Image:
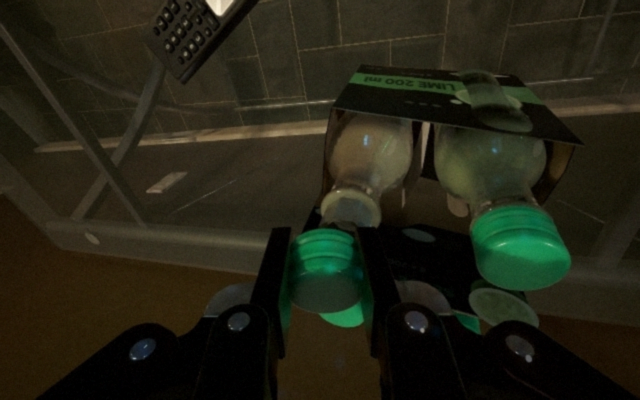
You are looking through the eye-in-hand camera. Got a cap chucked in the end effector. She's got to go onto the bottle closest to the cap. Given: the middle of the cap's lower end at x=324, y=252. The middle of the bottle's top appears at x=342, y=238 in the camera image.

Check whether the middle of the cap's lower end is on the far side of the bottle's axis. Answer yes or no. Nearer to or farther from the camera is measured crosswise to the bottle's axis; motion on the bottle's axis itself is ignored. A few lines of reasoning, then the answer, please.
Leading end at x=324, y=252, bottle at x=342, y=238
Gap along the axis ≈ 10.9 mm
Pushed straight on, it lands at x=332, y=232
Its miss has a component of 2.7 px towards the camera
Scale that way ≈ 1.78 px/mm
Offset = 2.7 / 1.78 = 1.5 mm
=> No

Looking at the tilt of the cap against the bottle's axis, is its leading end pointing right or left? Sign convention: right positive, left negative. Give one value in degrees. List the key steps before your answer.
Leading end at x=324, y=252
10 mm back along its center line: x=324, y=276
If it were straight, that would be at x=316, y=274
The difference has a component of 8.3 px right
At about 3.02 px/mm, that's 8.3 / 3.02 = 2.7 mm
Its rear end leans asin(2.7 / 10) = 16° that way, so its leading end points left
=> -16
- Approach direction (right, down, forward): [0.28, -0.59, 0.75]
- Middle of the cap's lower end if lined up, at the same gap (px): x=335, y=259
